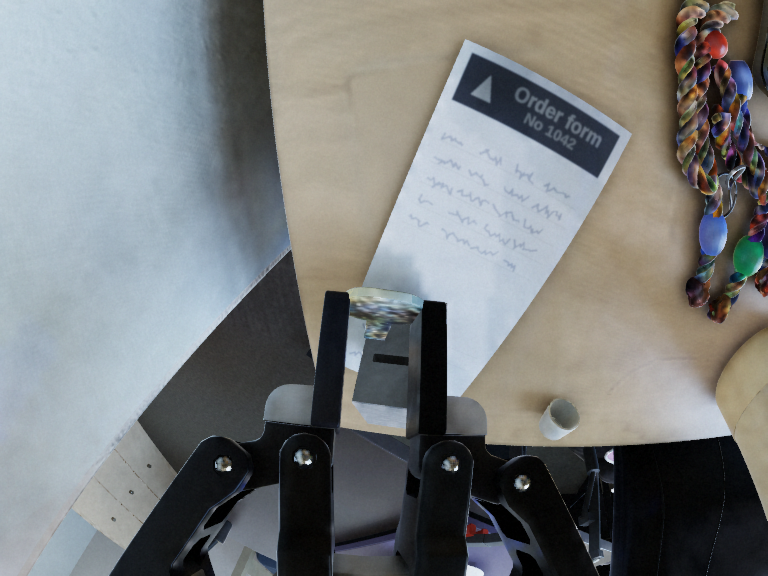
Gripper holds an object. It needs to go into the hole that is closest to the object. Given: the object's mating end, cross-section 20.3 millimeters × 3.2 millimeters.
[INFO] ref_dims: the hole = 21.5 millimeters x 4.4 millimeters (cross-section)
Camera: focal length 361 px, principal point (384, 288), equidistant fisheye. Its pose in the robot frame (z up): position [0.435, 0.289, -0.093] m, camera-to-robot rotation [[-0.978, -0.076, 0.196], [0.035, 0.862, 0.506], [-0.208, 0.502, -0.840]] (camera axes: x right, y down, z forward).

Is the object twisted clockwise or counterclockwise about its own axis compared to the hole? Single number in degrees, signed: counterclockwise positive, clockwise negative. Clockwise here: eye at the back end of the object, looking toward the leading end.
3
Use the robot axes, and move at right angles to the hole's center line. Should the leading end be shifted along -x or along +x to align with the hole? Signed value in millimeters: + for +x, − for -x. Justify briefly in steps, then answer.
Move right ≈ 5.7 mm, along [-0.91, -0.18, -0.37]
Move farther from the camera ≈ -1.3 mm, along [0.41, -0.40, -0.82]
x: 5.7 × -0.91 + -1.3 × 0.41 = -5.7 mm
Answer: -5.7
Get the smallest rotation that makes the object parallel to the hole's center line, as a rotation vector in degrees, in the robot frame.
[13, 6, 13]
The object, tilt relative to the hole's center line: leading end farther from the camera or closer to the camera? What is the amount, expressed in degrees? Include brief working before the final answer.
Leading end at (374, 335)
50 mm back along its center line: (387, 298)
If it were straight, that would be at (350, 258)
The difference has a component of 42.9 px closer to the camera
At about 2.85 px/mm, that's 42.9 / 2.85 = 15.1 mm
Its back end leans asin(15.1 / 50) = 18° that way, so its leading end points farther from the camera
Answer: Farther, 18°
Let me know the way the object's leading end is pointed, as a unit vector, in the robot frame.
[0.25, 0.75, -0.61]
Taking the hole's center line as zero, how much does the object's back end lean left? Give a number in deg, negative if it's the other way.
-8
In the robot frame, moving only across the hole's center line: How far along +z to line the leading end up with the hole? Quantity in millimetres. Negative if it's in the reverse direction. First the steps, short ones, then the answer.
Move right ≈ 5.7 mm, along [-0.91, -0.18, -0.37]
Move farther from the camera ≈ -1.3 mm, along [0.41, -0.40, -0.82]
z: 5.7 × -0.37 + -1.3 × -0.82 = -1.0 mm
Answer: -1.0
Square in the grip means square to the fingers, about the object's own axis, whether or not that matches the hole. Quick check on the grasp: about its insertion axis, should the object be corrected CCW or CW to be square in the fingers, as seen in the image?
CCW
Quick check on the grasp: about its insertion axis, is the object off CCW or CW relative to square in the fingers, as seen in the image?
CW
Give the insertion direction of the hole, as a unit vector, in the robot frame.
[0.00, 0.90, -0.44]
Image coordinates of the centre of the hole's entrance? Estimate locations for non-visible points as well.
(395, 360)
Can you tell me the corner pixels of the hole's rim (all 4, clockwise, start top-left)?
(373, 353), (418, 358), (417, 366), (372, 361)
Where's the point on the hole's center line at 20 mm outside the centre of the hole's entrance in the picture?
(390, 341)
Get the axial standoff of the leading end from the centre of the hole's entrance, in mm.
27.1 mm
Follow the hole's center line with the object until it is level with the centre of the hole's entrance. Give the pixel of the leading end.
(382, 360)
